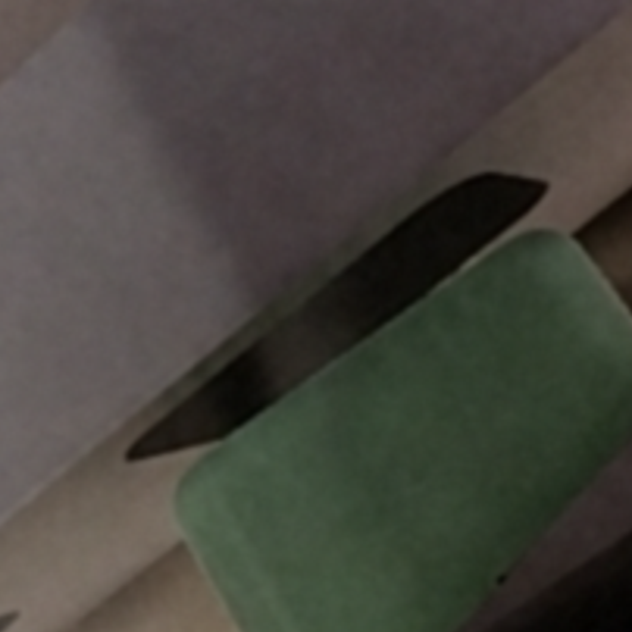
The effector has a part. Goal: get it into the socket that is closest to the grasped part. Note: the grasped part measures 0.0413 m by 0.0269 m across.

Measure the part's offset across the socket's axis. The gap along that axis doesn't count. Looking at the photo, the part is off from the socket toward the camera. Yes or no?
Yes
